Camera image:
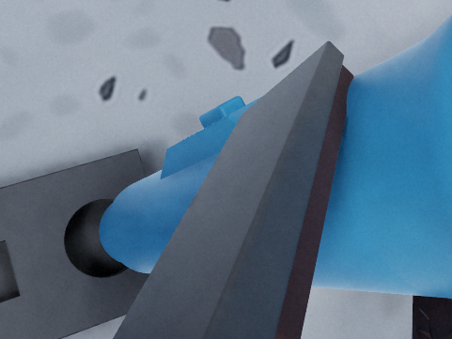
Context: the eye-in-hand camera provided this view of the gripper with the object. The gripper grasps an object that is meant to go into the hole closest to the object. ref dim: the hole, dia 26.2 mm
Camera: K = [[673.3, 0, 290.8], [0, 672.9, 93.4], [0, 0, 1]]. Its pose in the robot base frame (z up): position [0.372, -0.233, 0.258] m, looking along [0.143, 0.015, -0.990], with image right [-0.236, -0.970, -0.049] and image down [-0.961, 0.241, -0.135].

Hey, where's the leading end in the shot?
(131,229)

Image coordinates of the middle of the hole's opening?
(104,237)

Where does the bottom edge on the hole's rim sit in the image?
(102,277)

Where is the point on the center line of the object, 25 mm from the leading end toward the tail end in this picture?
(155,224)

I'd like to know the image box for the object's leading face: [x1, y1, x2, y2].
[98, 196, 163, 264]

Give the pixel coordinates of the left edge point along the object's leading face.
(98,229)

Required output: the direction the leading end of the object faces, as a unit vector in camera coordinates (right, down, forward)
[-0.49, 0.23, 0.84]

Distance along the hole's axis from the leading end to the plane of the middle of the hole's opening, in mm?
Can't tell exactly when looking along the axis: roughly 0 to 8 mm. A look from the side would help.

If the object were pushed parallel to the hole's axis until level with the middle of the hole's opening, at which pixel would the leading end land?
(131,230)

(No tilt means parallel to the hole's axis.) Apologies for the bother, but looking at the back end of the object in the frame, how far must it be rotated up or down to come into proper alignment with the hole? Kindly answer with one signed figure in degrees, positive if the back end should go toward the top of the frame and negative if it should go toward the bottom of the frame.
-2°

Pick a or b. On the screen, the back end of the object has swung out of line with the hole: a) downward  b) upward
b

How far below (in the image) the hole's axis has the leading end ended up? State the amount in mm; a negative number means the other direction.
-3

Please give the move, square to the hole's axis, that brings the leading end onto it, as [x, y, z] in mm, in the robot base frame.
[-0.4, 8.4, 3.3]

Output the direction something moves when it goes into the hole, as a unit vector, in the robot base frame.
[0.00, 0.37, -0.93]

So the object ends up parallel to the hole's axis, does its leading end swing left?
no

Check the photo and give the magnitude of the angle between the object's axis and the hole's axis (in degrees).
12°
